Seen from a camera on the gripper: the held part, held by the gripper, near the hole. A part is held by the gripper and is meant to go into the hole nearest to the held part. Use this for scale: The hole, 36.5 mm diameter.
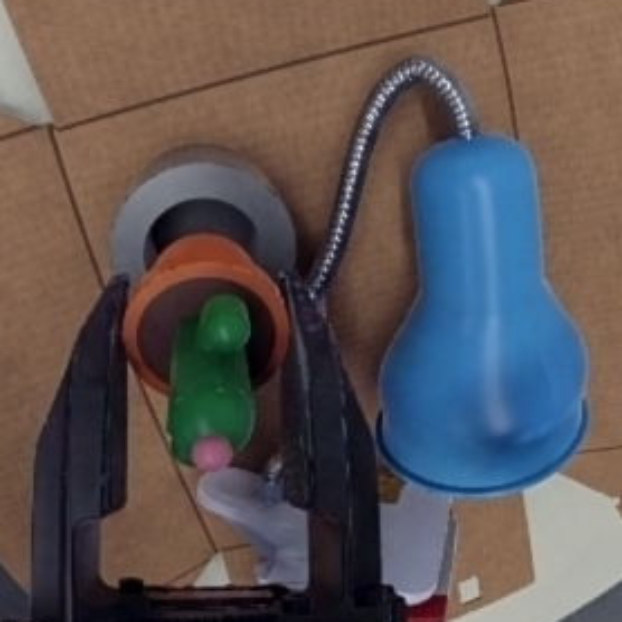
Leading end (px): (203, 282)
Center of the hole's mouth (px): (202, 255)
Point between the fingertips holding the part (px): (204, 279)
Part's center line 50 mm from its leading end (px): (209, 401)
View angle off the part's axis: 25°
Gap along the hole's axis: 23.8 mm
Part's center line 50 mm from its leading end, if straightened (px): (208, 399)
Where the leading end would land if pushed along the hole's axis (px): (202, 250)

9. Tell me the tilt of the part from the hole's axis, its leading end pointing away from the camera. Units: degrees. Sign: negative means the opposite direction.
-1

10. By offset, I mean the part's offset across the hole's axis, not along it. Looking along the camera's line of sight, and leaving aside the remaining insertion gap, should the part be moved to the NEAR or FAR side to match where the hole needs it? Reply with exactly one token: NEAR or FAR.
FAR

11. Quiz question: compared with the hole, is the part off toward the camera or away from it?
Toward it
